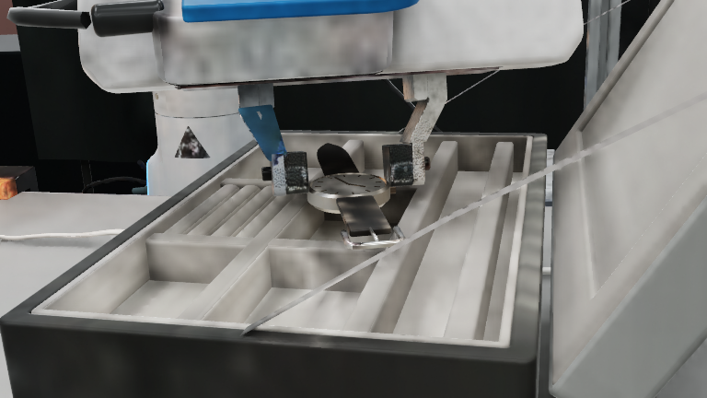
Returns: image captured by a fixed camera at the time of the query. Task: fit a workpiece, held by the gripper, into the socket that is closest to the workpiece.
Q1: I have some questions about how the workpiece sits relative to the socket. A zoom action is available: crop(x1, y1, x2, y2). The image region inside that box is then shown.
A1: crop(190, 100, 450, 360)
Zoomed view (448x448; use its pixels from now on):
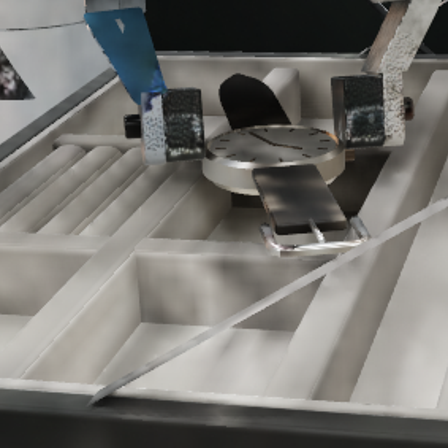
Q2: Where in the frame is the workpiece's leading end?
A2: [274, 174]
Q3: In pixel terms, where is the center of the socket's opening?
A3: [278, 190]
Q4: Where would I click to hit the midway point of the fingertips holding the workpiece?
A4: [272, 154]
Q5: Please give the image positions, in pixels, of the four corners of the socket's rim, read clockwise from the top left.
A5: [227, 146], [391, 151], [340, 245], [146, 236]
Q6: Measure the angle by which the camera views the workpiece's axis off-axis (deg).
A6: 72 degrees
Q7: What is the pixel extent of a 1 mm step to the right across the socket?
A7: 4.1
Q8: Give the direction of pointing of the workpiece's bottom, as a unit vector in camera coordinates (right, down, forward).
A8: [0.03, 0.95, 0.31]
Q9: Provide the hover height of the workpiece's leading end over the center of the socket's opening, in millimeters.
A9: 3 mm
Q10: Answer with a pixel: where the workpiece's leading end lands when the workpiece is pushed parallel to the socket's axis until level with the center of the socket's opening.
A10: [274, 186]
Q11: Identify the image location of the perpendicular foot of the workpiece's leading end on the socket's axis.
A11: [277, 179]
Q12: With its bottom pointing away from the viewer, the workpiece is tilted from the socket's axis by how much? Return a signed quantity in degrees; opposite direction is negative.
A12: 0
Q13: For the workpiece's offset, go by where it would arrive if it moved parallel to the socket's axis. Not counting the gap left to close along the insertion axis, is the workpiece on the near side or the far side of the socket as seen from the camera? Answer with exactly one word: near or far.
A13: far
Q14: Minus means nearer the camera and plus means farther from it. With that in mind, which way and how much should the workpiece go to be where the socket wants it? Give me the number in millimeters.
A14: -4 mm
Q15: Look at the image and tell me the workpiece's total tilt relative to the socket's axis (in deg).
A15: 1 degree
